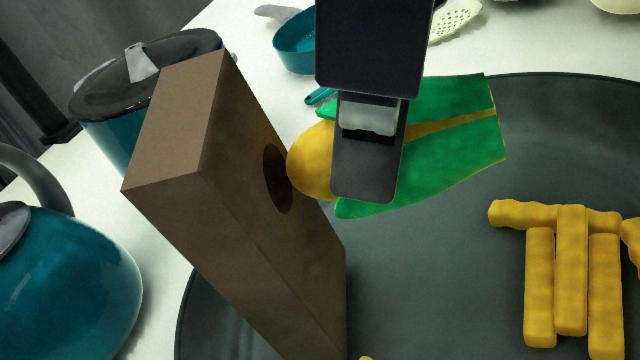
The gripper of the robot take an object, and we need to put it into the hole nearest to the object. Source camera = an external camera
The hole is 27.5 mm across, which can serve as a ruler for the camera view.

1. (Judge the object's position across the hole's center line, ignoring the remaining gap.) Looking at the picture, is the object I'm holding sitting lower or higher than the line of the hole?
higher
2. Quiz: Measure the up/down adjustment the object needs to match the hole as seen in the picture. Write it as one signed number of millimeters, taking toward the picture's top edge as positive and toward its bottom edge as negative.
-1 mm
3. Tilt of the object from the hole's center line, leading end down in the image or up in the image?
Down
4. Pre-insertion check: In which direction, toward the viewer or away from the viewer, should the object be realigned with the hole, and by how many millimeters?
Toward the viewer, 4 mm
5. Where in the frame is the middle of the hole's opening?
[278, 178]
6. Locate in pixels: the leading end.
[288, 173]
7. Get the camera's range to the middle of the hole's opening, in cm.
21.0 cm
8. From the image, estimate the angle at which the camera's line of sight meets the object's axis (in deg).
71 degrees
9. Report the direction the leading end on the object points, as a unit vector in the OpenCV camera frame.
[-0.92, 0.28, 0.27]
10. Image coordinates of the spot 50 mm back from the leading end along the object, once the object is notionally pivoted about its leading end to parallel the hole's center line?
[417, 142]
